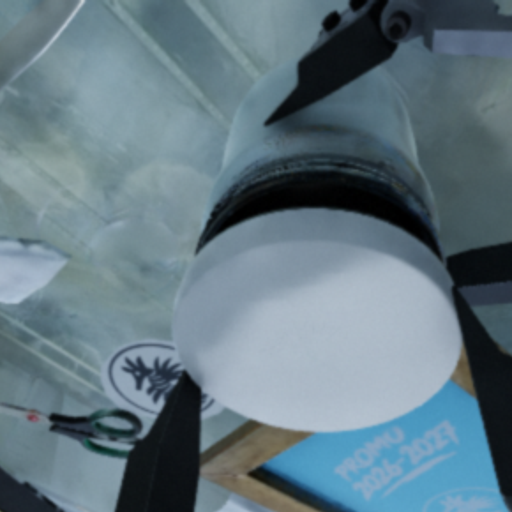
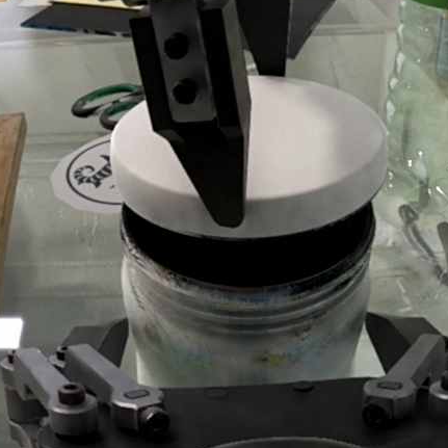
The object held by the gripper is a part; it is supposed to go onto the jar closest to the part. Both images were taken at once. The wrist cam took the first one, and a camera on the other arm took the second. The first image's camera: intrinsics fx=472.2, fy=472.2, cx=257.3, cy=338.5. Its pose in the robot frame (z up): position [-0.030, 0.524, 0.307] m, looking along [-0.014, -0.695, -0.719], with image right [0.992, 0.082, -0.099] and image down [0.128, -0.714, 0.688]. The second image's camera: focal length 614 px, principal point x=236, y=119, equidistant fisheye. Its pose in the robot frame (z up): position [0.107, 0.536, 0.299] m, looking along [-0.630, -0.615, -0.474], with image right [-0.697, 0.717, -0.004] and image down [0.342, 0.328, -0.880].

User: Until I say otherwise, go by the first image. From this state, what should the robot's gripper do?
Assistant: Tilt the part's rear end 3° toward the viewer, pivoting on its leading end. Shift the part 0.7 mm to the right. Then push it straight on.
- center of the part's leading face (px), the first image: x=312, y=327
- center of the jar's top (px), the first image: x=315, y=296
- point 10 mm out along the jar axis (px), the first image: x=314, y=314
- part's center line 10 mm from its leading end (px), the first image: x=311, y=350
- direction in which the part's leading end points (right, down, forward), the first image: [0.12, -0.73, 0.68]
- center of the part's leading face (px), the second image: x=249, y=160
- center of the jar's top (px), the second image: x=247, y=201
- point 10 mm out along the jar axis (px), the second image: x=247, y=176
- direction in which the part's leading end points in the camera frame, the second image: [0.03, 0.90, 0.43]
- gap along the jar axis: 16.1 mm
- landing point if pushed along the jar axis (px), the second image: x=248, y=200
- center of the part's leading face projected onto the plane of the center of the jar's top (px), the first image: x=313, y=295
